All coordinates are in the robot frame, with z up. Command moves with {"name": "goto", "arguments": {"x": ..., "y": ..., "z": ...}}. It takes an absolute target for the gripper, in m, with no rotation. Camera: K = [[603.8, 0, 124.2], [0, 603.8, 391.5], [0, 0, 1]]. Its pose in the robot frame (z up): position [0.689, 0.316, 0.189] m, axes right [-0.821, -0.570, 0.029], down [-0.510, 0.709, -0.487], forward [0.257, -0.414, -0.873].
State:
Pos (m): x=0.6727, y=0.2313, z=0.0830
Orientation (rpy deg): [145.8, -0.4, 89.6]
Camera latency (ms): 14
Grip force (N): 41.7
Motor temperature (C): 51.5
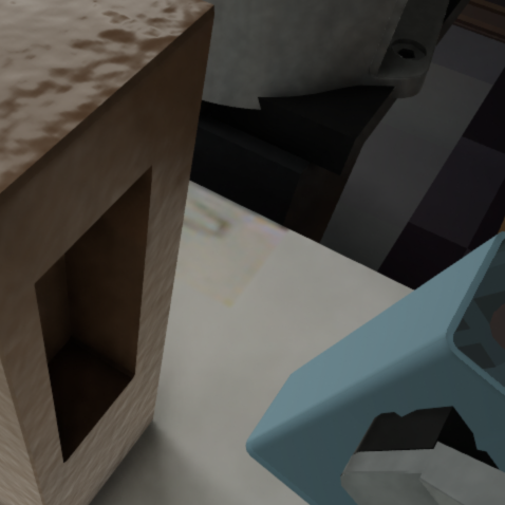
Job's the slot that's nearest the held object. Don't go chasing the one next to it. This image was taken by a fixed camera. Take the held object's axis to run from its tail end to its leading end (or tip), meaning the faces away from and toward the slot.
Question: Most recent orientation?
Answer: [145.8, -0.4, 89.6]

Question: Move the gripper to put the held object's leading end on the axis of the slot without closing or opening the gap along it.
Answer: {"name": "goto", "arguments": {"x": 0.6727, "y": 0.2604, "z": 0.0865}}
